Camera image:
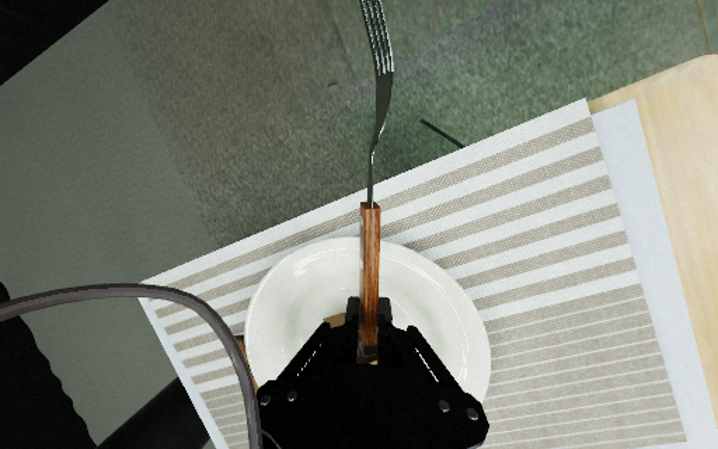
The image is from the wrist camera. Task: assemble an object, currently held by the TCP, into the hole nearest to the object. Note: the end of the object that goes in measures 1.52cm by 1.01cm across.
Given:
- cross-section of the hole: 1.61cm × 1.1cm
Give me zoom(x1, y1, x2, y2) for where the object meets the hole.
zoom(290, 250, 440, 400)
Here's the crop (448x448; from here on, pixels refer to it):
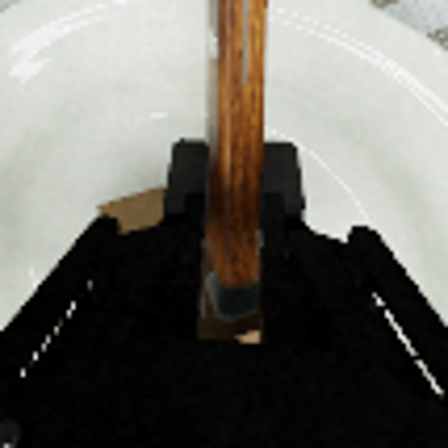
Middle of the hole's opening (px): (236, 289)
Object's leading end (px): (232, 266)
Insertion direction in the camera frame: [0.21, 0.97, 0.14]
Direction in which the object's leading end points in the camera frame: [0.00, 0.91, 0.41]
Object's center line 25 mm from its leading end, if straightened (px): (210, 168)
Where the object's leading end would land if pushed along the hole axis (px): (235, 281)

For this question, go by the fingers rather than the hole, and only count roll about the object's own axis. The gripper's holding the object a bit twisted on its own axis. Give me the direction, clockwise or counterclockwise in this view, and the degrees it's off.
Counterclockwise, 16°

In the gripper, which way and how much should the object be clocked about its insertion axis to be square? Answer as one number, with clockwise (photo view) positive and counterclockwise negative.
16°

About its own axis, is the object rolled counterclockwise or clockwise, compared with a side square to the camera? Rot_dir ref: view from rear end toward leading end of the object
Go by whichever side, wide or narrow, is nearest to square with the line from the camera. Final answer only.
Counterclockwise

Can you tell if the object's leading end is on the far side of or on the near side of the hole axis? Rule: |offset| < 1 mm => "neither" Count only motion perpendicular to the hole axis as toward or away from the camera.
Far side

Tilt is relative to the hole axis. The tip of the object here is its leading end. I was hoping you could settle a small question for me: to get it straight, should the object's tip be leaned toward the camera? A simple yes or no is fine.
Yes

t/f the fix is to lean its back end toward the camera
false

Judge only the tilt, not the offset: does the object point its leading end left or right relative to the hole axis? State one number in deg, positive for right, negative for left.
-10

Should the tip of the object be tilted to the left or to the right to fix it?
The tip should be tilted to the right.
